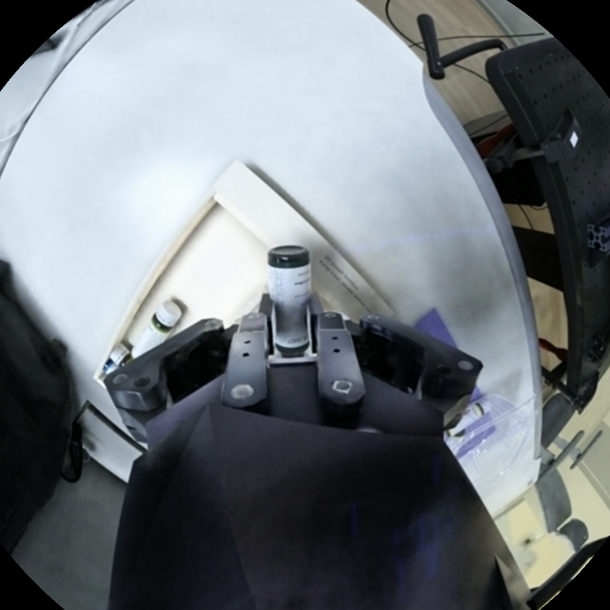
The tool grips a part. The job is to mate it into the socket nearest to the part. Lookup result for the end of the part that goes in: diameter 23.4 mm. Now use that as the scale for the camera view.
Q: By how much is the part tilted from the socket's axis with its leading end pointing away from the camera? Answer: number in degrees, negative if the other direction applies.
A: 7.0
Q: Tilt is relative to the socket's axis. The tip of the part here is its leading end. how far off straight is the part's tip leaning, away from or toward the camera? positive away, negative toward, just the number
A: +7.0°
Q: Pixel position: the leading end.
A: [292, 353]
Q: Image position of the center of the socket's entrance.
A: [292, 358]
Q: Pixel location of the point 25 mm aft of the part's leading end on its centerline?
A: [291, 321]
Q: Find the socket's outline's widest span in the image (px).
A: 36 px
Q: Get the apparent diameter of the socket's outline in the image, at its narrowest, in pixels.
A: 19 px
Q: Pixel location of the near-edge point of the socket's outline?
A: [292, 368]
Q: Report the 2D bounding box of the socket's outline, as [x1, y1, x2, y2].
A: [274, 349, 310, 368]
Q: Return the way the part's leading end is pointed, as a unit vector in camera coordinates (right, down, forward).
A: [0.02, 0.87, 0.49]
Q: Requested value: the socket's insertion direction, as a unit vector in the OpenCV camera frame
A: [0.01, 0.92, 0.38]
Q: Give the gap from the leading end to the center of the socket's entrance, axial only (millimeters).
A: 2.8 mm
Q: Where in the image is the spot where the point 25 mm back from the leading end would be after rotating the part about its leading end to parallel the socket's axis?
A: [291, 319]
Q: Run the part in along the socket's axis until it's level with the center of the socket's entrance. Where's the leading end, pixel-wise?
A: [292, 357]
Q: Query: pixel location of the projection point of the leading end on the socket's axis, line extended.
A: [292, 354]
